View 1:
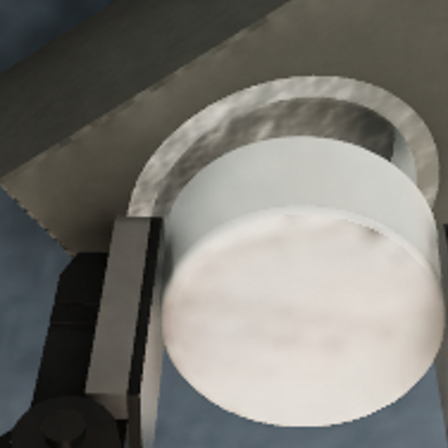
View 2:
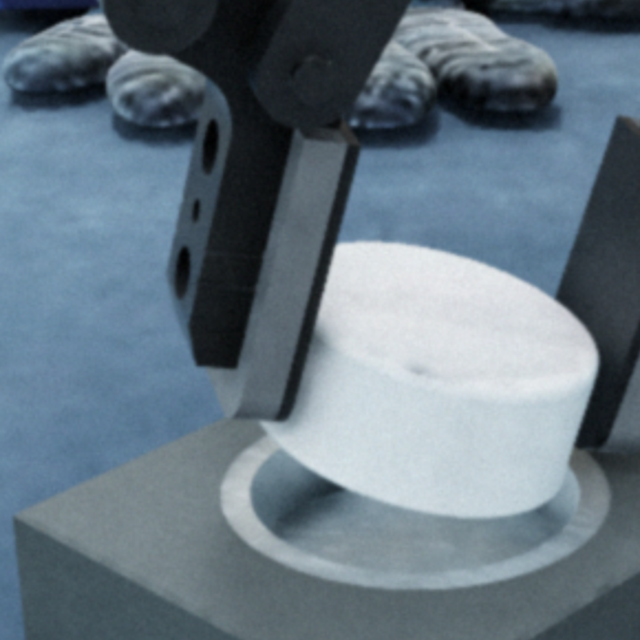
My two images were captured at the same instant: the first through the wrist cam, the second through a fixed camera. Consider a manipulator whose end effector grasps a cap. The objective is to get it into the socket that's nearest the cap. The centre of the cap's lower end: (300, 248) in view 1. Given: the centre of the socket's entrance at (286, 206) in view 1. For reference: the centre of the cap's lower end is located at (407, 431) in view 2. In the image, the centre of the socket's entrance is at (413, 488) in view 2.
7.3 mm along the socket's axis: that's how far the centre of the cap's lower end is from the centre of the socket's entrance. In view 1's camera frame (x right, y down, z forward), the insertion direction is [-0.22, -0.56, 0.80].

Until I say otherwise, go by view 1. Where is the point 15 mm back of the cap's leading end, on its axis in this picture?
(301, 316)

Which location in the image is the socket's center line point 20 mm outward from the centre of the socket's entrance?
(322, 301)

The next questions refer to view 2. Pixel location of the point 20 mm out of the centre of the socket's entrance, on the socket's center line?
(413, 345)

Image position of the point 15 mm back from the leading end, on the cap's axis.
(439, 326)

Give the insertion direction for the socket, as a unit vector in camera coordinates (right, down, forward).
[0.05, 0.89, 0.46]

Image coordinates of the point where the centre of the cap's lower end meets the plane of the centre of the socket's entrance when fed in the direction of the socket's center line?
(407, 482)

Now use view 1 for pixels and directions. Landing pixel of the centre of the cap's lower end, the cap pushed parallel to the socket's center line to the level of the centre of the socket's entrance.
(287, 215)

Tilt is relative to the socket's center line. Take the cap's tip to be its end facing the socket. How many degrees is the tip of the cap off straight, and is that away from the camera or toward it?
9°, away from the camera

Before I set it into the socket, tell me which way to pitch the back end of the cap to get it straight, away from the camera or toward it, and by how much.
Away from the camera by 9°

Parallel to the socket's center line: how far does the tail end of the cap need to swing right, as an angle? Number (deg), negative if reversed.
12

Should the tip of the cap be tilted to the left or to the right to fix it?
The tip should be tilted to the left.

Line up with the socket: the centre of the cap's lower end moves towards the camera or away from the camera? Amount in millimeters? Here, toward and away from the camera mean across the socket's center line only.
Towards, 1.8 mm

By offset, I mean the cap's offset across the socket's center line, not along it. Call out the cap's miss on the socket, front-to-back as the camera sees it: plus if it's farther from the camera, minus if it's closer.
+1.8 mm

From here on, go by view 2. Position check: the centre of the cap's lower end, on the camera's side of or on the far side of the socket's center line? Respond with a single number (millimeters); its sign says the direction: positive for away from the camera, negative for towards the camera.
1.6

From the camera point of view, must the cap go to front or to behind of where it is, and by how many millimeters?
To front, 1.6 mm
